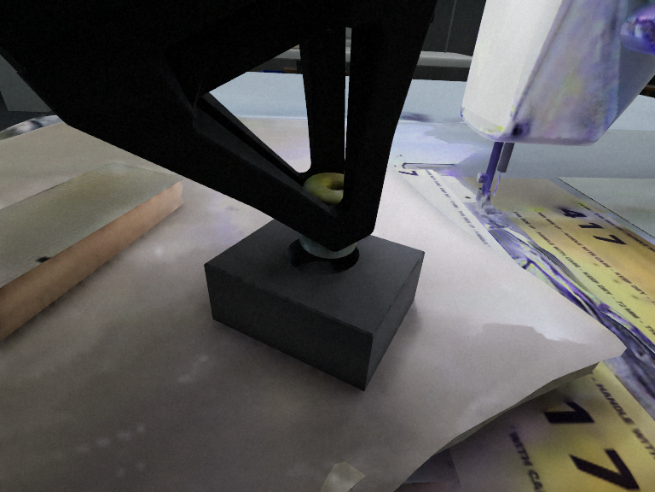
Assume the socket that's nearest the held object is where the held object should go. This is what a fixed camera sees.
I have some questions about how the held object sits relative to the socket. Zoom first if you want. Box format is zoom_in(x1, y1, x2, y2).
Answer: zoom_in(260, 170, 420, 330)
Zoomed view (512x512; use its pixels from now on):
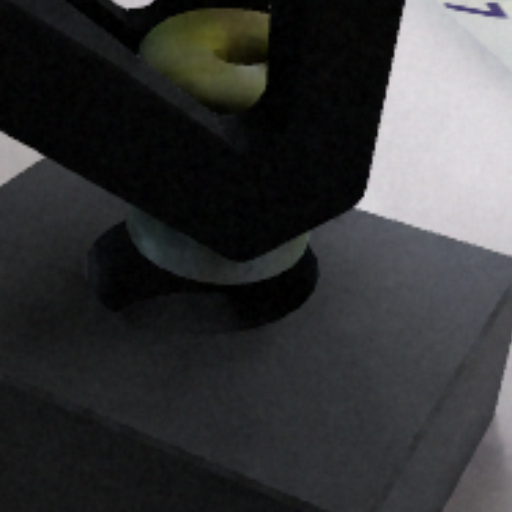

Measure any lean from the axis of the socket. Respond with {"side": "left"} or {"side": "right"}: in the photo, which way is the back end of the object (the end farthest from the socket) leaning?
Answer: {"side": "right"}

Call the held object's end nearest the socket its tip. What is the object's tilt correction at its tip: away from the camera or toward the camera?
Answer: The tip needs 5° toward the camera.

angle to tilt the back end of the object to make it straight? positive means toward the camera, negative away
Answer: -5°

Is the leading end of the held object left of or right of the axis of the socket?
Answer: Right

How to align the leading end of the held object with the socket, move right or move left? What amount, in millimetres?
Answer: Left, 1 mm
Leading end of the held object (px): [218, 225]
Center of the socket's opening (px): [202, 264]
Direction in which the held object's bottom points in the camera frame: [-0.13, 0.79, 0.59]
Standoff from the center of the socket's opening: 6 mm
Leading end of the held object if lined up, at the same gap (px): [204, 221]
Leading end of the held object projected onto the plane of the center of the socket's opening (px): [215, 268]
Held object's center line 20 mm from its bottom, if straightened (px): [228, 50]
